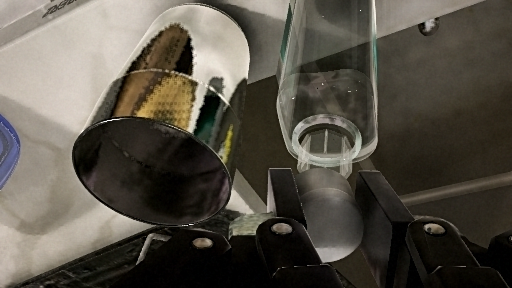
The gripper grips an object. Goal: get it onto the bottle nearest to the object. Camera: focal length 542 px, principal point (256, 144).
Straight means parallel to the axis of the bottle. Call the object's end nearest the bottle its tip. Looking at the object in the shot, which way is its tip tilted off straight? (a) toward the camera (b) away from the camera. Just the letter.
b

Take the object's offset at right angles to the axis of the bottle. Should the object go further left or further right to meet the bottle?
right

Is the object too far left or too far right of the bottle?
left

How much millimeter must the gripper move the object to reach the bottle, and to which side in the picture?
1.7 mm to the right

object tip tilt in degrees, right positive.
-12

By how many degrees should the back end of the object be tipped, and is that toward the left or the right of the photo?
12°, toward the left.

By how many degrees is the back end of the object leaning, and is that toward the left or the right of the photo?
12°, toward the right.

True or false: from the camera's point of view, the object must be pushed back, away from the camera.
False

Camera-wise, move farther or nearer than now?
Nearer
